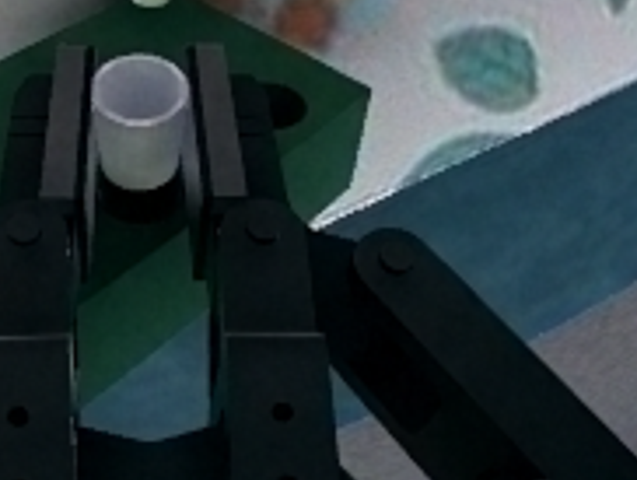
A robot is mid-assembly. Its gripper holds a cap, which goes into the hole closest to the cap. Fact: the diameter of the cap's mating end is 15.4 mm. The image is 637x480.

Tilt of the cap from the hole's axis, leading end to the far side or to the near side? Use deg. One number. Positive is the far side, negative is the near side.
10
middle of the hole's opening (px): (140, 192)
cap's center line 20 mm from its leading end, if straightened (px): (140, 75)
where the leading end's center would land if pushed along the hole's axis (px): (139, 199)
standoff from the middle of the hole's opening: 9.5 mm
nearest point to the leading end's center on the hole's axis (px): (140, 155)
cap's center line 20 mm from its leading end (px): (139, 88)
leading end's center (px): (139, 162)
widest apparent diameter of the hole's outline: 83 px
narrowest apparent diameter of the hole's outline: 57 px
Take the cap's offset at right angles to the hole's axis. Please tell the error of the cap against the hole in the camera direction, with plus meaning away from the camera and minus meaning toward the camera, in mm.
-2.0 mm
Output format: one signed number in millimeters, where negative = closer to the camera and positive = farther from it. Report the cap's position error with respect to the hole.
-2.0
